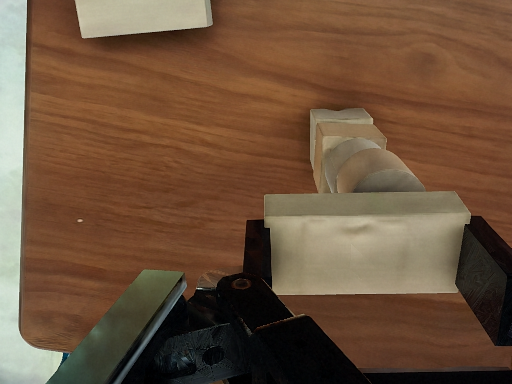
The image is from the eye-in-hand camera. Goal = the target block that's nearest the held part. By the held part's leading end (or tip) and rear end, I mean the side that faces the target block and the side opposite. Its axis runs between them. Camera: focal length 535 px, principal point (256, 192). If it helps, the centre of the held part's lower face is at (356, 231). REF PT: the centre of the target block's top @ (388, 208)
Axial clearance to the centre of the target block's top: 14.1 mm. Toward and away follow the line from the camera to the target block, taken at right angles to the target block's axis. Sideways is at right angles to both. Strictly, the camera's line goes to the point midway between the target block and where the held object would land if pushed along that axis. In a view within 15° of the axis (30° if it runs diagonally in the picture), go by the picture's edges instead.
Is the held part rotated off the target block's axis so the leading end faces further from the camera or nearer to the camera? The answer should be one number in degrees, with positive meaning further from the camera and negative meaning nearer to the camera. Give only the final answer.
-5.9
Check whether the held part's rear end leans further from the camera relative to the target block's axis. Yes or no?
Yes
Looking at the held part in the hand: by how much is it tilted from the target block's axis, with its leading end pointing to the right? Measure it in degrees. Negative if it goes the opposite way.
3.6
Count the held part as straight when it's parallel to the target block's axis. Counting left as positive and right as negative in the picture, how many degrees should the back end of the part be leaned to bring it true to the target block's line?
-3.6°
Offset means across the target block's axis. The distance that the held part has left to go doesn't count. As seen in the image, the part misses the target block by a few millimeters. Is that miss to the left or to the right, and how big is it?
To the left, 12.7 mm
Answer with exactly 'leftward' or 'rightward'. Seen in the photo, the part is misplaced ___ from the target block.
leftward
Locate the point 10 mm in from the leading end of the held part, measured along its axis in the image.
(361, 247)
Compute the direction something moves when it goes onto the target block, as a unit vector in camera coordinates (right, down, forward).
[0.01, -0.33, 0.95]
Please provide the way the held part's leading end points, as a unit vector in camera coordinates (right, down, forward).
[0.02, -0.44, 0.90]
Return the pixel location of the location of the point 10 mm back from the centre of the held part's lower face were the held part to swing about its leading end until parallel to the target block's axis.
(362, 243)
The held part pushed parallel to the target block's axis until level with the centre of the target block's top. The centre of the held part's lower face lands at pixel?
(350, 215)
